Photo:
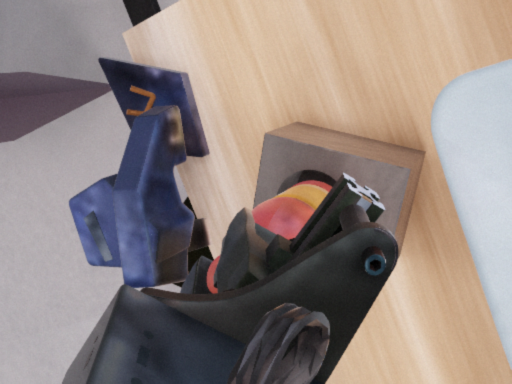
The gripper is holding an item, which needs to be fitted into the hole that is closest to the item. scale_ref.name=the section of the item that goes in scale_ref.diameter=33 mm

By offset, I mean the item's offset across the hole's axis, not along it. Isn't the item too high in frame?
No

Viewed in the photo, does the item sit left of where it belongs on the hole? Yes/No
No

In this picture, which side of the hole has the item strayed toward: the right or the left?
It has strayed toward the right.

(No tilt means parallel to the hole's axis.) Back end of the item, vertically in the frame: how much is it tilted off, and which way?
5°, up

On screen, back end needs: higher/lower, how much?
Lower, 5°

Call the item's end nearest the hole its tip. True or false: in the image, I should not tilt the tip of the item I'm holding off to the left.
True
